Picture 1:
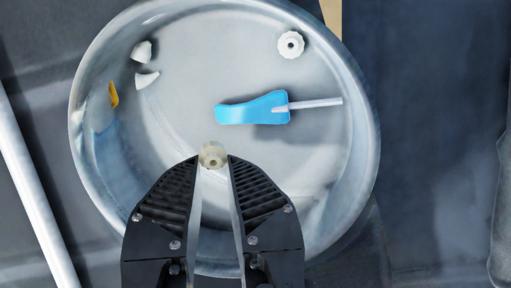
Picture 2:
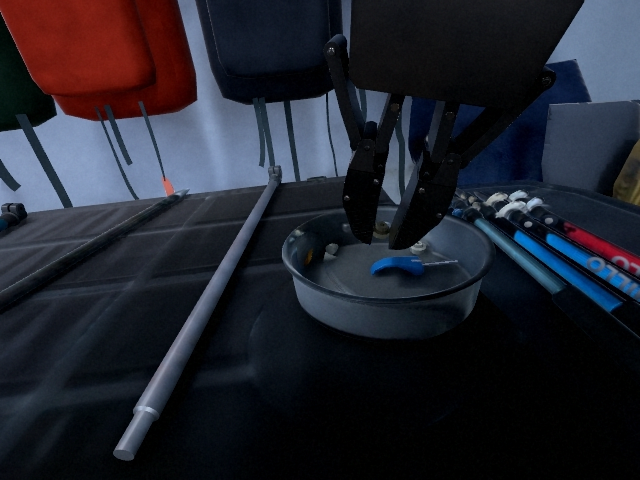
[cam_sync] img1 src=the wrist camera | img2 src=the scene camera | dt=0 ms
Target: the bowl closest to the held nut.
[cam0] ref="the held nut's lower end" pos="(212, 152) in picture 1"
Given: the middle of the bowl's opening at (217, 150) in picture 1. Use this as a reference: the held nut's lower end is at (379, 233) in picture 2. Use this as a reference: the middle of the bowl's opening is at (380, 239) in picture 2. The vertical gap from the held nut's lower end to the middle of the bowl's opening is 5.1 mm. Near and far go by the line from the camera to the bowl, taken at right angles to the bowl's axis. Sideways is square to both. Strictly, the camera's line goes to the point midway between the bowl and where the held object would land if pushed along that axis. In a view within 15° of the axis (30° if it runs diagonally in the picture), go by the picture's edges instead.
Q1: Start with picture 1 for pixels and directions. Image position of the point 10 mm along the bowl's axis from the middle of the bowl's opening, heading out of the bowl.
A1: (212, 157)
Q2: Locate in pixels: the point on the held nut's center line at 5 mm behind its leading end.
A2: (213, 158)
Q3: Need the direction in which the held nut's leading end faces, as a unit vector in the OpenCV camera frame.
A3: [-0.11, -0.56, 0.82]
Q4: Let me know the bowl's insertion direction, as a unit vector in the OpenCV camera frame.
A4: [0.11, -0.34, 0.93]
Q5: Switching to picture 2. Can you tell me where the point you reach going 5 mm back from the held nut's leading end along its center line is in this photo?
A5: (381, 228)
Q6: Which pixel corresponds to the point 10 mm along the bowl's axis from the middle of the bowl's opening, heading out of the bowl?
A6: (380, 228)
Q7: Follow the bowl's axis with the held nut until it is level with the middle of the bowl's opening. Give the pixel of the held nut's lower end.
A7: (379, 238)
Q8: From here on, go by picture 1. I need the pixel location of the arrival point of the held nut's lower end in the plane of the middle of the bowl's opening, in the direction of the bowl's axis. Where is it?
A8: (215, 148)
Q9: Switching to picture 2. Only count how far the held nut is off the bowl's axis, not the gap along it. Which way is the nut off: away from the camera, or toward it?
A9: away
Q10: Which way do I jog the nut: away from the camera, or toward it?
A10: toward
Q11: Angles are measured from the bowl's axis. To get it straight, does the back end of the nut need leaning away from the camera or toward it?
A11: Away from the camera
